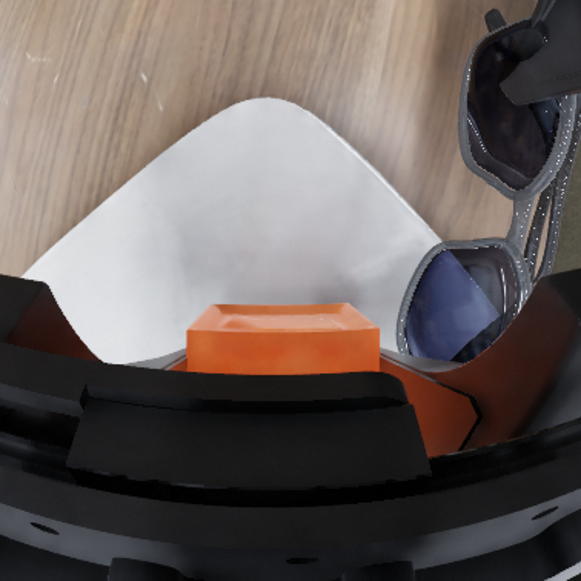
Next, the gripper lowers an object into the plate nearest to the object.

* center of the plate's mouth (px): (247, 383)
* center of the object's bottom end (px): (280, 368)
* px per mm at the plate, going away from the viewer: 1.9
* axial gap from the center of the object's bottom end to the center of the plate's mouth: 20.9 mm
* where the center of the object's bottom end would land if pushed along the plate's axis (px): (282, 352)

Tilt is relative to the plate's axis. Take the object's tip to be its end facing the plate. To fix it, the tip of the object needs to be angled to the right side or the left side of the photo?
It needs to be angled to the right side.

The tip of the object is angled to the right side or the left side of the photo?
It is angled to the left side.

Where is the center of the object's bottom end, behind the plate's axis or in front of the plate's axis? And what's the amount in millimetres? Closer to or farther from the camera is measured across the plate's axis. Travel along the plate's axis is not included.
19.1 mm in front

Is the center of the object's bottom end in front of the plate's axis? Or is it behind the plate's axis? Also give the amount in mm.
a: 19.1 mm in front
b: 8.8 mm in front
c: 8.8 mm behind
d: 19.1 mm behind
a

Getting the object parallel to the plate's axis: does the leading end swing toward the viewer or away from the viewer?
toward

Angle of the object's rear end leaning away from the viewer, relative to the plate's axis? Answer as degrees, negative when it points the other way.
-5.6
